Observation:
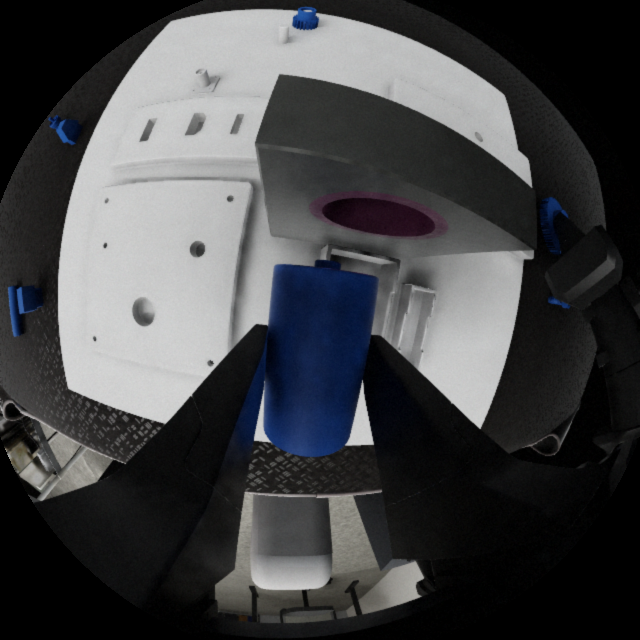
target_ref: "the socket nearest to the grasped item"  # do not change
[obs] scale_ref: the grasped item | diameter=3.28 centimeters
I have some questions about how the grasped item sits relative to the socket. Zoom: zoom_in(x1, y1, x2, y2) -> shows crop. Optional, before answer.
zoom_in(160, 160, 490, 490)
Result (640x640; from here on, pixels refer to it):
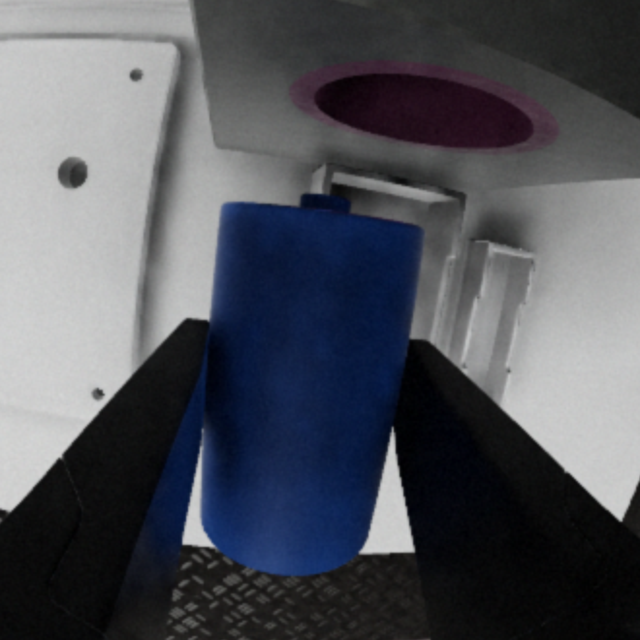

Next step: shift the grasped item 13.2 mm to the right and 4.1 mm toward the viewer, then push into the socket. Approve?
Yes. It's already straight, so go ahead.
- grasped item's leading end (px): (326, 196)
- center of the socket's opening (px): (423, 117)
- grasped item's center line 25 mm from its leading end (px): (306, 347)
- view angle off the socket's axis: 72.7°
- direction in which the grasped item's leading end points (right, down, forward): [0.12, -0.98, -0.18]
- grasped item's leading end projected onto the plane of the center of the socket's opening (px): (339, 112)
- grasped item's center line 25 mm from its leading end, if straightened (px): (302, 347)
